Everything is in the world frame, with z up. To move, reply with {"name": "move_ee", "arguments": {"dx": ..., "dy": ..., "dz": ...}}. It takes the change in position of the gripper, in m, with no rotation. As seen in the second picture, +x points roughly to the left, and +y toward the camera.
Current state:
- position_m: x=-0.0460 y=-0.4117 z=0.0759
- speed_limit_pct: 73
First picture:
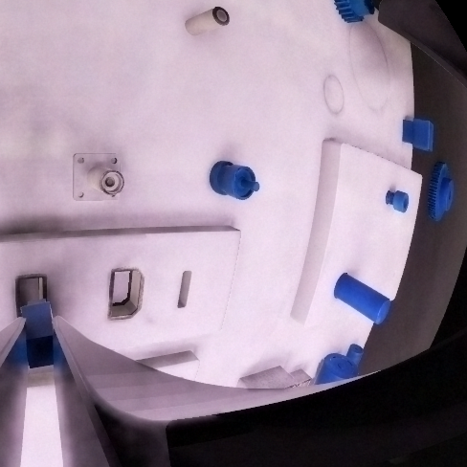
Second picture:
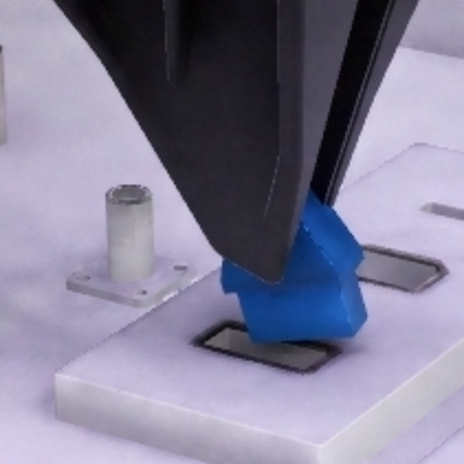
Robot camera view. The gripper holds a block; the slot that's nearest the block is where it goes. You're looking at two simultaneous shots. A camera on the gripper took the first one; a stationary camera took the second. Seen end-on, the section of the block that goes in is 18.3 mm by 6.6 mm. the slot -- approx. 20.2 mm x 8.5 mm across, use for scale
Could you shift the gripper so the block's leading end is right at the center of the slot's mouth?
{"name": "move_ee", "arguments": {"dx": 0.0073, "dy": -0.0007, "dz": -0.0034}}

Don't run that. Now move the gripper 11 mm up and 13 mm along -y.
{"name": "move_ee", "arguments": {"dx": 0.0000, "dy": -0.0130, "dz": 0.0110}}
